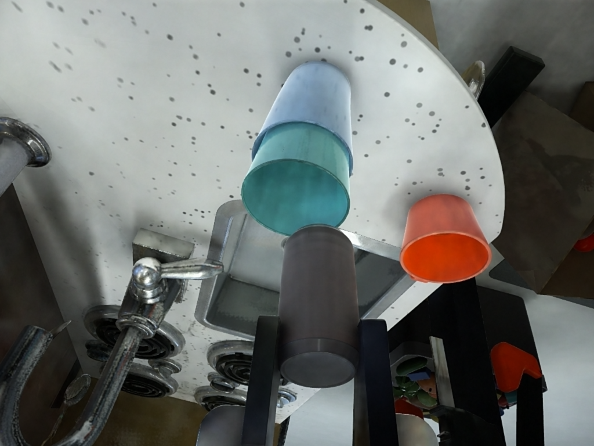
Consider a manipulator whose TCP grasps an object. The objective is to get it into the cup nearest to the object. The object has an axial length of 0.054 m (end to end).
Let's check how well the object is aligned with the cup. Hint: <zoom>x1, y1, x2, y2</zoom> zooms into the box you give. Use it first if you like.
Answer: <zoom>210, 110, 530, 430</zoom>
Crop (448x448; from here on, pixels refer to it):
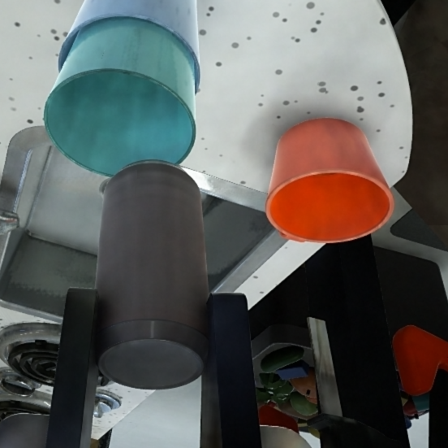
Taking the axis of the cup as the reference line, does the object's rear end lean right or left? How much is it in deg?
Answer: 5° right
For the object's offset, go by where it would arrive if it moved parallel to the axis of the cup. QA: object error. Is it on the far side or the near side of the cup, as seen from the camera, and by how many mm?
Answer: Far side, 1.2 mm
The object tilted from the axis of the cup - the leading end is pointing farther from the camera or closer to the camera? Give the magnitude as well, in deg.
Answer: 6° farther
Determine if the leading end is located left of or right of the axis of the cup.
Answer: right
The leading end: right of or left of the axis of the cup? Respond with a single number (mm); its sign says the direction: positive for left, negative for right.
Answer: -13.0
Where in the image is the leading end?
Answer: (151, 188)
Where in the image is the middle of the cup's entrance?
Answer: (118, 129)
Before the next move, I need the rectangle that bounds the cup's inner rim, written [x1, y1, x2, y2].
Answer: [47, 73, 191, 175]
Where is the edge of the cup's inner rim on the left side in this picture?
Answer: (47, 116)
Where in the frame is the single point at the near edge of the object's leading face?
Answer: (158, 157)
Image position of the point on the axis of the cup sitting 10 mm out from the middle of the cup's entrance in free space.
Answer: (113, 152)
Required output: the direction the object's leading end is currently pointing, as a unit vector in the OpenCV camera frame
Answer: [0.04, -0.69, 0.73]
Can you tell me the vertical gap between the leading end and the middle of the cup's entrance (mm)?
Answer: 20.0
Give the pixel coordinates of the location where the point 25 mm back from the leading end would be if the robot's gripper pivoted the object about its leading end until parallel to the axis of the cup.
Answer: (140, 263)
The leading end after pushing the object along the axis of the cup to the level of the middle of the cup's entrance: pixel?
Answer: (159, 138)
